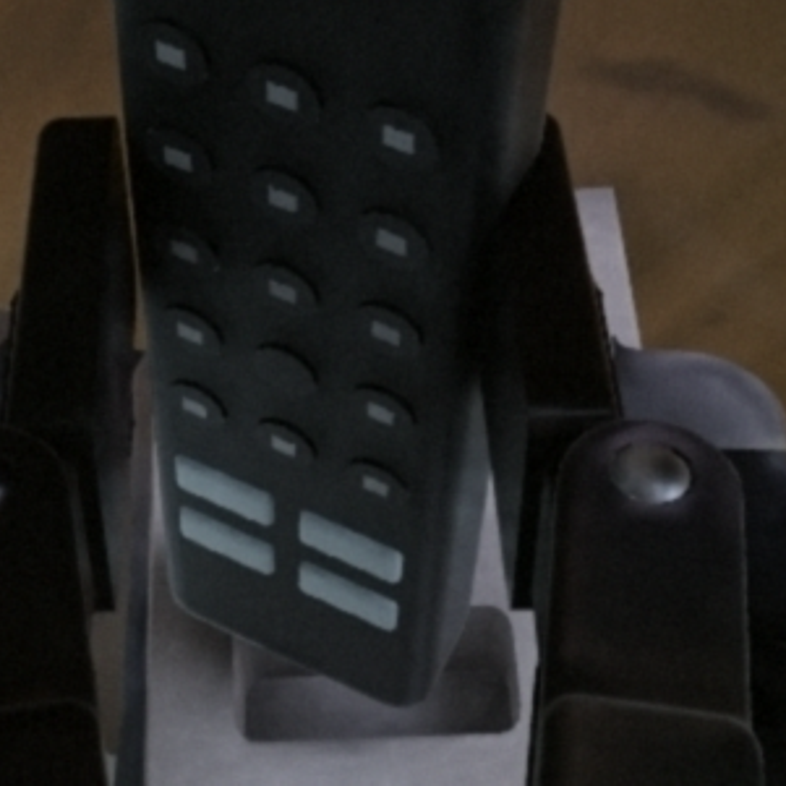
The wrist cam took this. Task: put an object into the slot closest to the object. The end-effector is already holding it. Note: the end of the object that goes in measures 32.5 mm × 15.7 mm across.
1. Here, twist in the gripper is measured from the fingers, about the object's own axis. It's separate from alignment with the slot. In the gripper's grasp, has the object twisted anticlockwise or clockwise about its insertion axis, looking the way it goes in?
Clockwise
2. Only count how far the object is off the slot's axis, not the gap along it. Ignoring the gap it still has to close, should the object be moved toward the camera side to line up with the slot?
Yes
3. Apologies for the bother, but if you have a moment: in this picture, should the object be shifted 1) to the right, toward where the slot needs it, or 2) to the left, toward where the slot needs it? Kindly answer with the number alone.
1
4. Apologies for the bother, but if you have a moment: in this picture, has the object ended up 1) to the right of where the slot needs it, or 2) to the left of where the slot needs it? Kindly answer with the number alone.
2
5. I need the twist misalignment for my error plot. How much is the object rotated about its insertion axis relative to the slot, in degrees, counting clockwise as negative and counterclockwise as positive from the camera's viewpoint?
-28°
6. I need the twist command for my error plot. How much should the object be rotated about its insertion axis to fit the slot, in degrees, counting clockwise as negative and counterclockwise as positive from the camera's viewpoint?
28°
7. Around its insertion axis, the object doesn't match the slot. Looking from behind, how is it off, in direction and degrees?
Clockwise by 28°
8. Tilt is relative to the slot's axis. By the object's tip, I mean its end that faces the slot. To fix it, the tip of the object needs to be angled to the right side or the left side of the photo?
It needs to be angled to the right side.
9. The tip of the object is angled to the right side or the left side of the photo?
It is angled to the left side.
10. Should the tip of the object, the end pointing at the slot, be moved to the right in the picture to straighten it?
Yes
